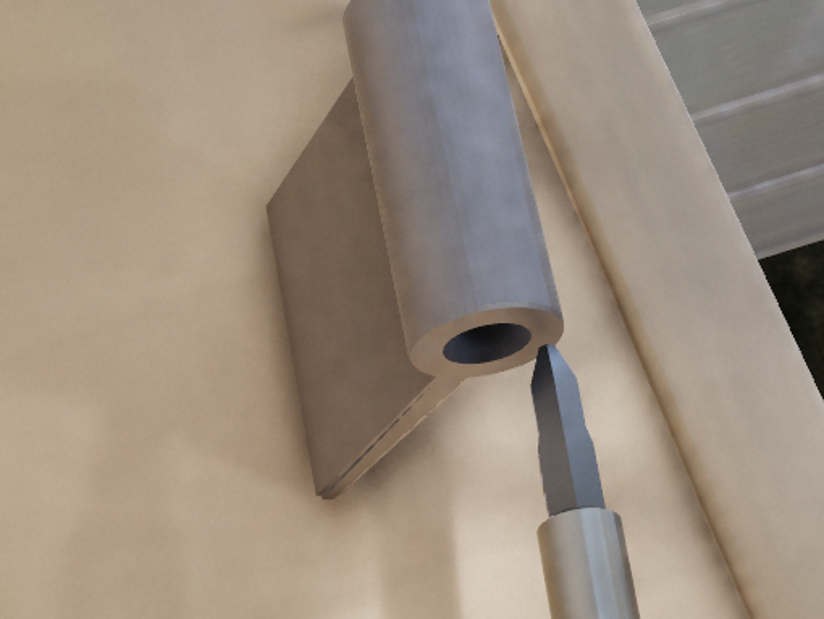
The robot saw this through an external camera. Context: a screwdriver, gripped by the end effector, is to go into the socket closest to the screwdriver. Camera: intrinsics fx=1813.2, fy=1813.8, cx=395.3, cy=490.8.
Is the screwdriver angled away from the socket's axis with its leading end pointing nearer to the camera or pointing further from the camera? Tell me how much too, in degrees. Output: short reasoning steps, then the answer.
Leading end at (546, 348)
30 mm back along its center line: (591, 600)
If it were straight, that would be at (606, 608)
The difference has a component of 8.7 px nearer to the camera
At about 2.57 px/mm, that's 8.7 / 2.57 = 3.4 mm
Its back end leans asin(3.4 / 30) = 7° that way, so its leading end points further from the camera
Answer: further, 7 deg

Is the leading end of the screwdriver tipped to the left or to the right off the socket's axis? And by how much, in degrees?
right, 2 deg

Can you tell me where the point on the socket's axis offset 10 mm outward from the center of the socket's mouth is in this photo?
(505, 427)

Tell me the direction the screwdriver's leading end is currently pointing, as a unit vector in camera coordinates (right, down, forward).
[-0.12, -0.89, 0.44]

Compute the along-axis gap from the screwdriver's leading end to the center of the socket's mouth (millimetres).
1.8 mm

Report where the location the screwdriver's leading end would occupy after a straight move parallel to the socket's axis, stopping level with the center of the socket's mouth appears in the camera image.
(543, 333)

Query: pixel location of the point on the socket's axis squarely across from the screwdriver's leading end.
(490, 359)
